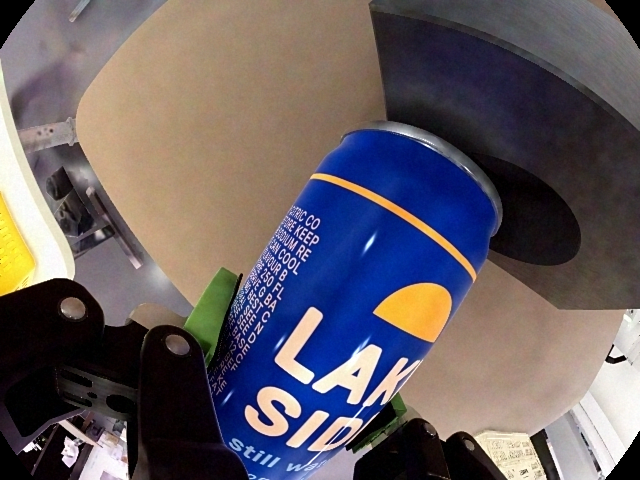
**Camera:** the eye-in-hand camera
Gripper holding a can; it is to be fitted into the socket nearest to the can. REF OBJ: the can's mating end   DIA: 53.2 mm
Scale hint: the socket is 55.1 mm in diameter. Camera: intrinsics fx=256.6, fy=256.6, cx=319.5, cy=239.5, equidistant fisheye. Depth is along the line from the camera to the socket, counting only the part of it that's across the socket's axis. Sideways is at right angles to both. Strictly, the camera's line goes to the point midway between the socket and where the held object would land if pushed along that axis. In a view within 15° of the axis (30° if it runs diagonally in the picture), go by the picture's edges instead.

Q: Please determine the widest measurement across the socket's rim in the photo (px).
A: 178 px
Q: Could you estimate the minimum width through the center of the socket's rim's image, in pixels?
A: 86 px
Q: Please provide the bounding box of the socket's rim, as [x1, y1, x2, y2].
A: [418, 152, 580, 265]
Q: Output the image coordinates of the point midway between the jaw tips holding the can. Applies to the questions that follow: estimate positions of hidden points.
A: (292, 332)
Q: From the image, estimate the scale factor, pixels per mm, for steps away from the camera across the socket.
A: 1.5
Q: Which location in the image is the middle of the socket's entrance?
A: (496, 217)
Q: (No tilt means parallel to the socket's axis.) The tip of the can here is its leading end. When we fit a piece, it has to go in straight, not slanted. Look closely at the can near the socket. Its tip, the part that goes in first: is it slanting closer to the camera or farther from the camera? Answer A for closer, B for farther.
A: A
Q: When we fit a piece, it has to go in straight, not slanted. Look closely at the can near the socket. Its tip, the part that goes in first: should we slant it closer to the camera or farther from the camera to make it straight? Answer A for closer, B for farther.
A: B
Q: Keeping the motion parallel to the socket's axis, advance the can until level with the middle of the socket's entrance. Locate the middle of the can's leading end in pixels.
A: (425, 172)
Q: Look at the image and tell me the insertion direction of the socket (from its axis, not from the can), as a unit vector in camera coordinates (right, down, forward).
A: [0.55, -0.84, 0.03]
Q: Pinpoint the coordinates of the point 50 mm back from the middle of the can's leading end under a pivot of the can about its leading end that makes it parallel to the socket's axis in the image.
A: (328, 326)
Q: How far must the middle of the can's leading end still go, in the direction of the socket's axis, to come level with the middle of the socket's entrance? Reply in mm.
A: 2 mm
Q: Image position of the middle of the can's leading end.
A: (422, 178)
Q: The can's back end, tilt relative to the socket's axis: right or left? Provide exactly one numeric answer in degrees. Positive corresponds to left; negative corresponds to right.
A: 0
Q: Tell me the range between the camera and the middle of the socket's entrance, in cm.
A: 8.2 cm
